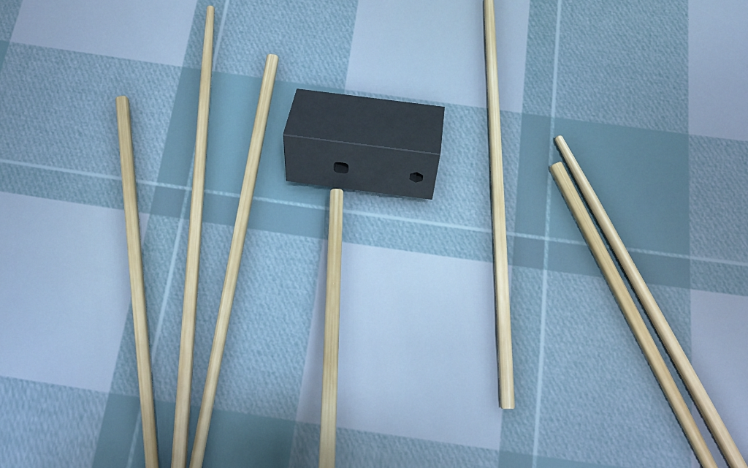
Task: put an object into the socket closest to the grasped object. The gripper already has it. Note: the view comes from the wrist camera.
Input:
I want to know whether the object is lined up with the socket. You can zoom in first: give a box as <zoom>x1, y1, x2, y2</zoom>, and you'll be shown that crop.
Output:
<zoom>280, 140, 400, 260</zoom>
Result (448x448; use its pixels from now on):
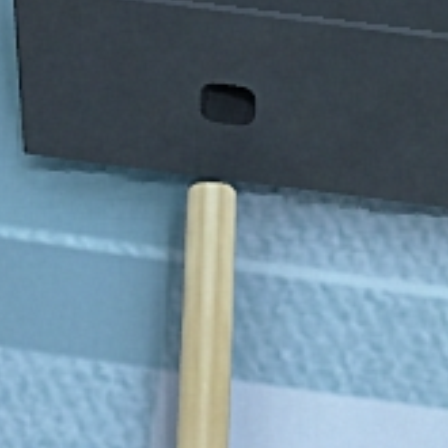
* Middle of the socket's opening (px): x=227, y=104
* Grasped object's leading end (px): x=211, y=196
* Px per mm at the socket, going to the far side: 6.6
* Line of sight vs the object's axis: 47 degrees
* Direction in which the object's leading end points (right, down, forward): [-0.01, -0.77, 0.63]
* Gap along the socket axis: 7.6 mm
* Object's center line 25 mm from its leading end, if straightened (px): x=172, y=379
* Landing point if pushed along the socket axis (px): x=222, y=145
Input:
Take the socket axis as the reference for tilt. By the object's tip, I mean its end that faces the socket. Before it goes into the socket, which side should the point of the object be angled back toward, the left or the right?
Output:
It should be angled back toward the right.
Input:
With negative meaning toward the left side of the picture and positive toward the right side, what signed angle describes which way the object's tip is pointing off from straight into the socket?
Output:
-7°
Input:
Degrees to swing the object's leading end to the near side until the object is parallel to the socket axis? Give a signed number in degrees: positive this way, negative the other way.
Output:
1
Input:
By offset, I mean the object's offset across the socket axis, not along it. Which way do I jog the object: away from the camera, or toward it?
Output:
toward
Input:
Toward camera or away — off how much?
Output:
6.3 mm away from the camera.
